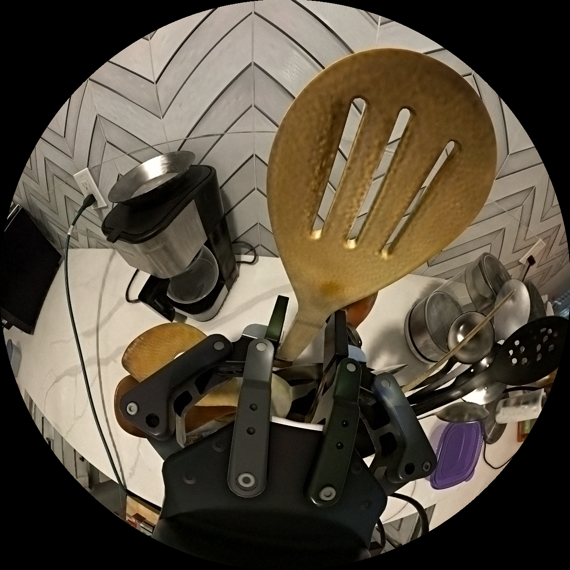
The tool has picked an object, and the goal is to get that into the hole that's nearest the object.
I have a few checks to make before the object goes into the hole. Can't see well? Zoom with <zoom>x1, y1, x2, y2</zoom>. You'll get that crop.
<zoom>230, 310, 330, 410</zoom>
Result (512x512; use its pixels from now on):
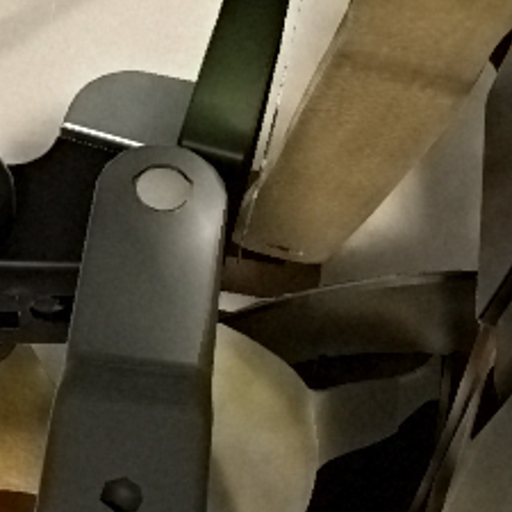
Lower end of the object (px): (275, 247)
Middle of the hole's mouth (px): (237, 241)
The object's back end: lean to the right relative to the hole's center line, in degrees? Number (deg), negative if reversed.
3
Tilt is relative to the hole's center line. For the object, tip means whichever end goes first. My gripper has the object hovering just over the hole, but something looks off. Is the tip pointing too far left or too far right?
Too far left.
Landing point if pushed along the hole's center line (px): (271, 262)
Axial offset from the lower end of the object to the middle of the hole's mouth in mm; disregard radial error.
Hard to tell when looking along the axis: about 8 to 41 mm. A look from the side would settle it.
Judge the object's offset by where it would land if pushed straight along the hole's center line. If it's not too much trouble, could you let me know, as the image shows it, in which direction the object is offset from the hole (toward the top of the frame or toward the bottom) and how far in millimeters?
Toward the bottom of the frame, 6.6 mm
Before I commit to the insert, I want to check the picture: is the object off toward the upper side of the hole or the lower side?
It's off toward the lower side in the picture.
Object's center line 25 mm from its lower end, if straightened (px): (278, 231)
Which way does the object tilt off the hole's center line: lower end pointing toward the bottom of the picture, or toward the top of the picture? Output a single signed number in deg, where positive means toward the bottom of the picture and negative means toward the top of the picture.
-1
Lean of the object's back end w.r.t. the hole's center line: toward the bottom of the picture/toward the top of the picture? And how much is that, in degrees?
Down, 1°
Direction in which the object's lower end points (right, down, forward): [-0.10, 0.50, 0.86]
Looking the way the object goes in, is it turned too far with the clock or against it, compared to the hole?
With it
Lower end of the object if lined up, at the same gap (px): (237, 224)
